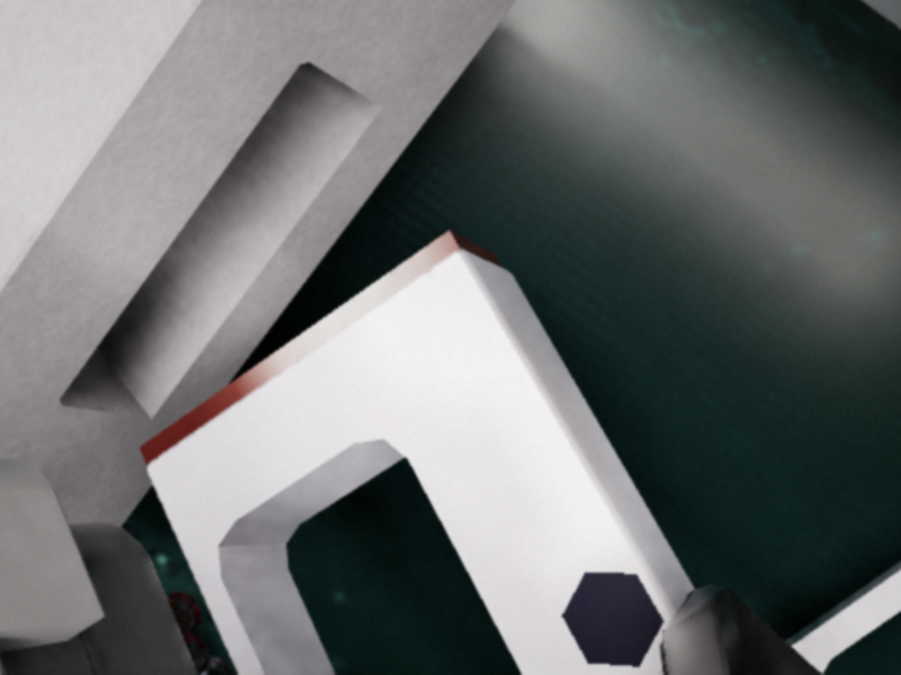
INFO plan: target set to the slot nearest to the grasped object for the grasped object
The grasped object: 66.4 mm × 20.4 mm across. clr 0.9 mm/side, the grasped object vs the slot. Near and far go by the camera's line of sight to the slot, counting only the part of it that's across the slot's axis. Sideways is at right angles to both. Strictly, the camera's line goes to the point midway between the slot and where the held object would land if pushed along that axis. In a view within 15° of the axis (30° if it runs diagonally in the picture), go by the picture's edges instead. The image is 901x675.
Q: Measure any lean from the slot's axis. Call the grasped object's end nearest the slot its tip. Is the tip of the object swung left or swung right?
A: It's swung right.
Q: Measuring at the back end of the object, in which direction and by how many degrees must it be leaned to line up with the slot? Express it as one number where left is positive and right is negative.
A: -15°
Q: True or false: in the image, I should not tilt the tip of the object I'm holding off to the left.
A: False
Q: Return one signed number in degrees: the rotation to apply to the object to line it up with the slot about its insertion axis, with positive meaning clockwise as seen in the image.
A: -3
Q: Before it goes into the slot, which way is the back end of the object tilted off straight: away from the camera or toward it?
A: The back end is tilted 11° away from the camera.
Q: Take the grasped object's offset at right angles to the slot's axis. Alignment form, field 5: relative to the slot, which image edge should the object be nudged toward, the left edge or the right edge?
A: Left edge
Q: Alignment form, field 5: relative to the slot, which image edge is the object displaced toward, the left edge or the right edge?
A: Right edge
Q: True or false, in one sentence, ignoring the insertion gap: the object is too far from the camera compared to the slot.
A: True, it is too far from the camera.
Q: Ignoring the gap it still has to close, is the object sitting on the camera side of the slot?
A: No
